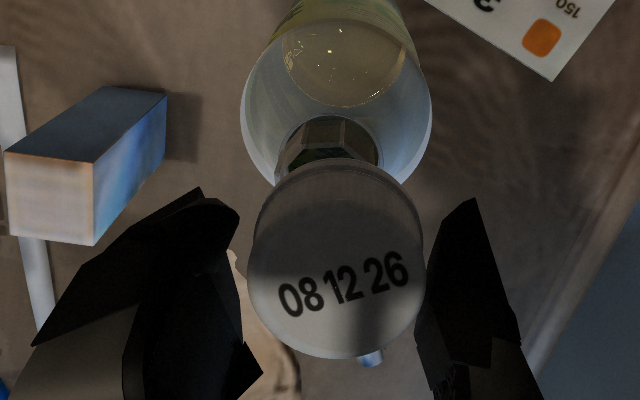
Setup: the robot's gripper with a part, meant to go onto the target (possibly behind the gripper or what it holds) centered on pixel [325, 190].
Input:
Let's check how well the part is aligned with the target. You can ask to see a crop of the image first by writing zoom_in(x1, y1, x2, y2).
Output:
zoom_in(120, 10, 480, 370)
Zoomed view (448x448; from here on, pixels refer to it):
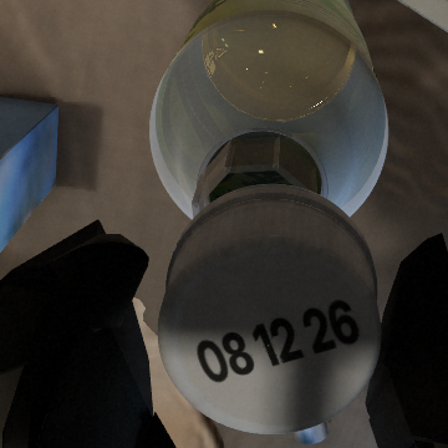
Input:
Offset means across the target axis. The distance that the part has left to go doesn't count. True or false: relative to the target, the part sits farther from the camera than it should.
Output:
False
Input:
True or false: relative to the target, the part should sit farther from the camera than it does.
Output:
True
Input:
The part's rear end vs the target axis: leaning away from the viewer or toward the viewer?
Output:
Toward
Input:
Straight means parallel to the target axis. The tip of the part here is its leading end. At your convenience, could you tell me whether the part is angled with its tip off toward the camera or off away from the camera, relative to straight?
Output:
Away
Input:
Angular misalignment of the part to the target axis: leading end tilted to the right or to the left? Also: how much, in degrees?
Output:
0°
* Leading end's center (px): (272, 278)
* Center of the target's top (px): (255, 224)
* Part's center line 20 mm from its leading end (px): (268, 340)
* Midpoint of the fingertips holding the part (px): (273, 253)
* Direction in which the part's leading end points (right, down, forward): [0.05, -0.37, 0.93]
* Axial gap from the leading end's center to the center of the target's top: 32.8 mm
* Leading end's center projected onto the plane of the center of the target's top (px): (276, 199)
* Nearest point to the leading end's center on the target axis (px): (246, 307)
